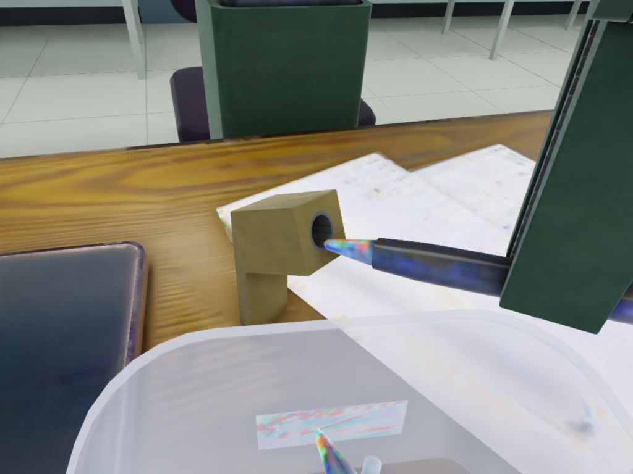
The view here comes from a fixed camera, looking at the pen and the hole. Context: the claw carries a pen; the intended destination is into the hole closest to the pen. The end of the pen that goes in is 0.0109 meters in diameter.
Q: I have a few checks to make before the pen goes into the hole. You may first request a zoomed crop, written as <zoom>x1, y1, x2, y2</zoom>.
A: <zoom>280, 150, 440, 310</zoom>
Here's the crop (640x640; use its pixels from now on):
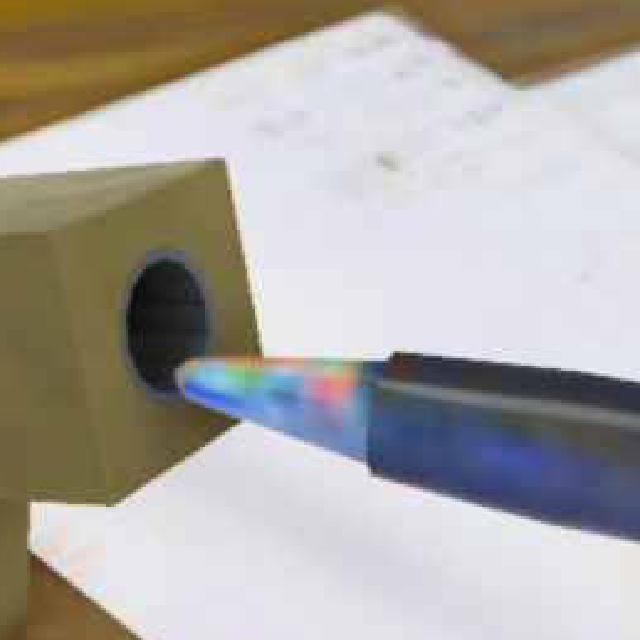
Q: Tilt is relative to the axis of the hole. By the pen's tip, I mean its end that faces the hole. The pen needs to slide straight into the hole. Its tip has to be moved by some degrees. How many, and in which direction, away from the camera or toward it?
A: 15 degrees, away from the camera.
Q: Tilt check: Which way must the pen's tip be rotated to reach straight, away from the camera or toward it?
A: The tip must be rotated 15° away from the camera.
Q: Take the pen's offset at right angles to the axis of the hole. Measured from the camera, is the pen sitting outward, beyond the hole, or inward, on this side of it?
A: Inward
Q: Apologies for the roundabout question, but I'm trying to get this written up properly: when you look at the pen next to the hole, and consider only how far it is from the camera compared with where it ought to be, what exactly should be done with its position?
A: Move it farther from the camera
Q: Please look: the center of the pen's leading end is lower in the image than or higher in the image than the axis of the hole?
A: lower
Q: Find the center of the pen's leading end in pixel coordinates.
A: [175, 374]
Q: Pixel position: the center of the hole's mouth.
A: [168, 326]
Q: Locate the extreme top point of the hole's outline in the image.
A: [167, 258]
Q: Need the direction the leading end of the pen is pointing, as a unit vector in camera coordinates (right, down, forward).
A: [-0.91, -0.16, 0.38]
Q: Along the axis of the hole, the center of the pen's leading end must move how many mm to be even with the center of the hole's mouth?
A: 1.4 mm
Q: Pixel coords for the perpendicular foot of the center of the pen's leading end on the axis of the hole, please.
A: [181, 326]
